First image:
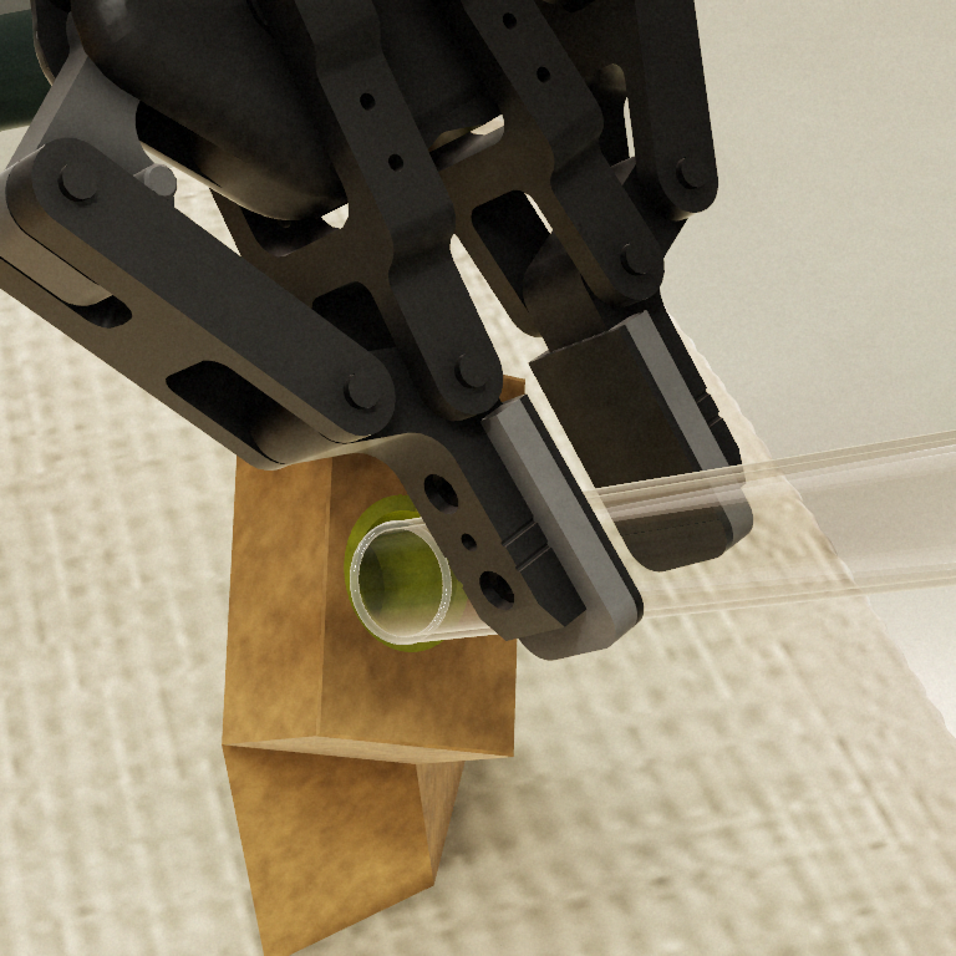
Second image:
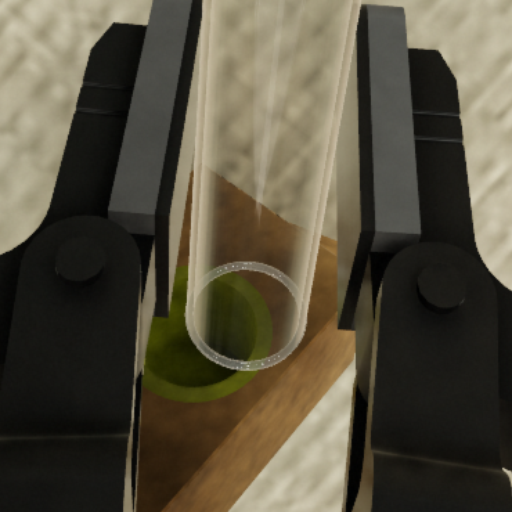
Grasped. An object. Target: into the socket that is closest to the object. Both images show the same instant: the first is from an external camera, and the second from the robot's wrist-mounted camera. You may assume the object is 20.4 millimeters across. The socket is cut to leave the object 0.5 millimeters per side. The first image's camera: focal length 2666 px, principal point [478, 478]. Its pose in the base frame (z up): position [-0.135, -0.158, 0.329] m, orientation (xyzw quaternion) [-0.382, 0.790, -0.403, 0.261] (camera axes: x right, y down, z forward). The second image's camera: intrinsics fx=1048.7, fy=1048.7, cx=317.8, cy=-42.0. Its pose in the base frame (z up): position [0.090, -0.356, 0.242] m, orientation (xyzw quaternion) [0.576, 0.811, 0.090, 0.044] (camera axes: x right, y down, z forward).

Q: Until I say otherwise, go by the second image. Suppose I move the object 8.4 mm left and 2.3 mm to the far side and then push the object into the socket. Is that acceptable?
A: Yes. It's already straight, so go ahead.
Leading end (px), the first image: [398, 582]
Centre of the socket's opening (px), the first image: [407, 573]
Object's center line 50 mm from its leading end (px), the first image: [599, 555]
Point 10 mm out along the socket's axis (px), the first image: [444, 567]
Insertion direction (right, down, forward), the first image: [-0.63, 0.13, 0.77]
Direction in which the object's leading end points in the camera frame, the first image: [-0.62, 0.11, 0.78]
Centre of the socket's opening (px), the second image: [196, 329]
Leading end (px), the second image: [246, 315]
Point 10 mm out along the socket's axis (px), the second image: [197, 296]
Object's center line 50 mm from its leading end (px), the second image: [269, 107]
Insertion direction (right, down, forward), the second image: [-0.09, 0.78, 0.62]
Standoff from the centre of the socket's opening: 8.2 mm
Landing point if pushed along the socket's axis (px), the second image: [244, 343]
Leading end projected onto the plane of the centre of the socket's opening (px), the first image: [368, 587]
